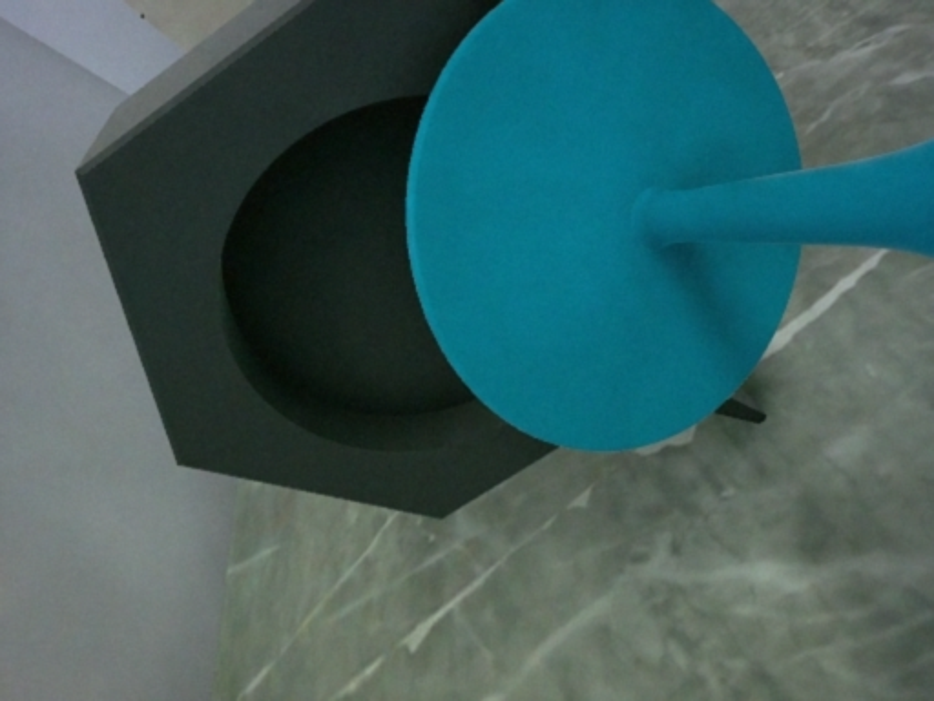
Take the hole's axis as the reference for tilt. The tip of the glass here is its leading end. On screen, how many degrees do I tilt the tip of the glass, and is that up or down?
24°, up
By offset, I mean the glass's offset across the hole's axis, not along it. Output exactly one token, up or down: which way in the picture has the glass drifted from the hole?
up
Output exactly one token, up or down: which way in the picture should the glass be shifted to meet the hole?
down
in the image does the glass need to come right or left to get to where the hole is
left
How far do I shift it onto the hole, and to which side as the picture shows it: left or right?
29.6 mm to the left
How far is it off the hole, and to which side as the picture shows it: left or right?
29.6 mm to the right
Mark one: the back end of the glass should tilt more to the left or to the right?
left
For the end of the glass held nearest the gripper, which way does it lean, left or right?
right
